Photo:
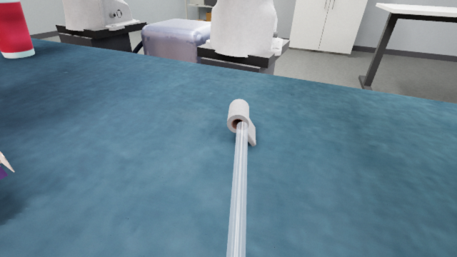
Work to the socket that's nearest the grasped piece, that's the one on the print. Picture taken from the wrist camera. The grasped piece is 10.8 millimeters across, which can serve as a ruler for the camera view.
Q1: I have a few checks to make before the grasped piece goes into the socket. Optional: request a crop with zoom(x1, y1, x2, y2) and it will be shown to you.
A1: zoom(190, 90, 290, 190)
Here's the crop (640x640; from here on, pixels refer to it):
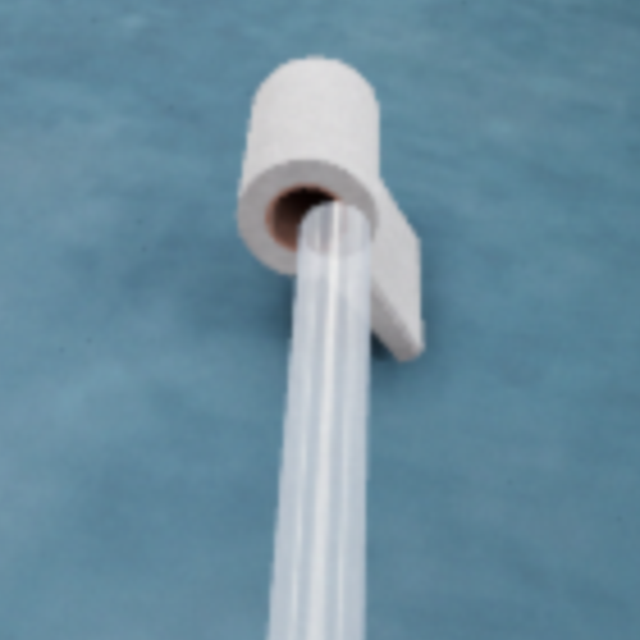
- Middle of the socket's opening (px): (307, 219)
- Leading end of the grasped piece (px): (335, 231)
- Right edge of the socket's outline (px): (344, 221)
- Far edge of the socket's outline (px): (305, 250)
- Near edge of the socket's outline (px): (308, 187)
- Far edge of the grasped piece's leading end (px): (333, 258)
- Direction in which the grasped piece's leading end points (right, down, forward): [0.08, -0.62, 0.78]
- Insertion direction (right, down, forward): [0.08, -0.54, 0.84]
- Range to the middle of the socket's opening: 22.6 cm
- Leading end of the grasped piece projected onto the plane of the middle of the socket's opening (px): (336, 223)

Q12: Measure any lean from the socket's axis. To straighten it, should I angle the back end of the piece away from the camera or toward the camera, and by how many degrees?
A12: Toward the camera, 5.3 degrees

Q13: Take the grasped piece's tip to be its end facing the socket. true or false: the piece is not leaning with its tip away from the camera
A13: true
